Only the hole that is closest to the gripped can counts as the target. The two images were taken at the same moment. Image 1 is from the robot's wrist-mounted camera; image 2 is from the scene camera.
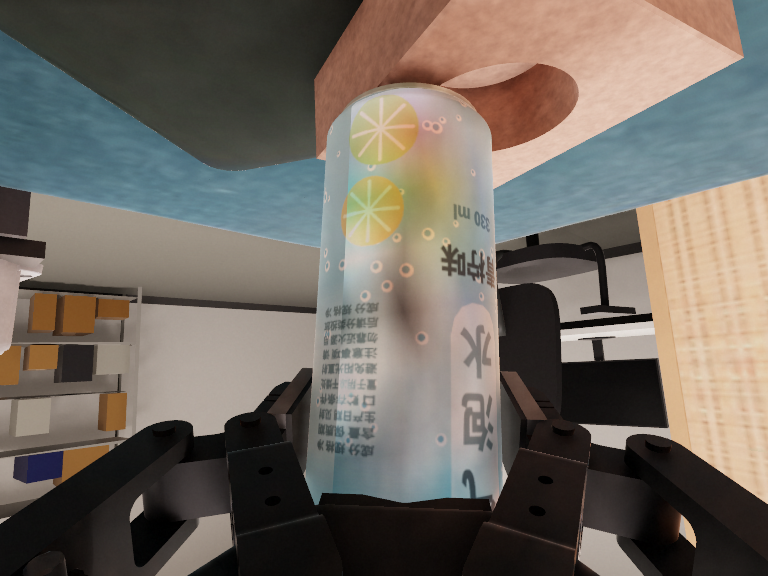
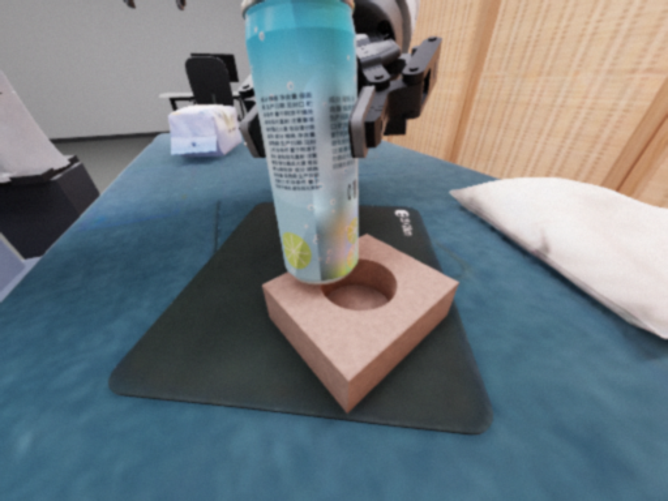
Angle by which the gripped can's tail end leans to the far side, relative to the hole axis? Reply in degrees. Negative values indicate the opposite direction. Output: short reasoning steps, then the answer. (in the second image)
If it were straight, the gripped can would be seen about 52° from end-on
It's seen about 57° from end-on
Its tail end leans 57 - 52 = 5° to the far side, so its leading end points to the near side
Answer: 5
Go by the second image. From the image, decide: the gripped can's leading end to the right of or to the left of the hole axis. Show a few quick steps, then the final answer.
Leading end at [322, 266], hole at [358, 281]
Gap along the axis ≈ 4.4 mm
Pushed straight in, it lands at [322, 270]
Its miss has a component of 35.6 px left
Scale that way ≈ 1.3 px/mm
Offset = 35.6 / 1.3 = 27.4 mm
Answer: Left
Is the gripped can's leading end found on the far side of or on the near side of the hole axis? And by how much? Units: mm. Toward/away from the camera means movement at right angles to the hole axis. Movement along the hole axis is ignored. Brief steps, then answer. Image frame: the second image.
The second image: leading end at [322, 266], hole at [358, 281]
The first image: leading end at [408, 127], hole at [491, 115]
Let g be the gap along the axis, d the offset away from the second image's camera, and s the offset to the right in the second image
s ≈ -27.3 mm
In the second image it looks 9.6 mm out along the axis: 0.75 g + 0.66 d + 0.06 s = 9.6
In the first image it looks -1.3 mm out along the axis: 0.87 g - 0.48 d - 0.03 s = -1.3
Solving: g = 4.3 mm, d = 12.2 mm
Answer: Far side, 12.2 mm
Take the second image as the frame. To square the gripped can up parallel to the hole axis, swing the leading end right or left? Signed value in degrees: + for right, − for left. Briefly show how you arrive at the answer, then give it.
Leading end at [322, 266]
50 mm back along its center line: [316, 204]
If it were straight, that would be at [320, 207]
The difference has a component of 4.3 px left
At about 1.48 px/mm, that's 4.3 / 1.48 = 2.9 mm
Its tail end leans asin(2.9 / 50) = 3° that way, so its leading end points right
Answer: -3
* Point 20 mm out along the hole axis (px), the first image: [496, 169]
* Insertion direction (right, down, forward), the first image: [-0.05, -0.98, 0.17]
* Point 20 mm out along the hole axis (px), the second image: [359, 259]
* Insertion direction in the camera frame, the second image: [0.01, 0.82, 0.57]
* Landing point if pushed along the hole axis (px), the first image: [407, 116]
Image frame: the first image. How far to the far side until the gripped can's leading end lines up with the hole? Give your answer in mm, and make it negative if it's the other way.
7.9
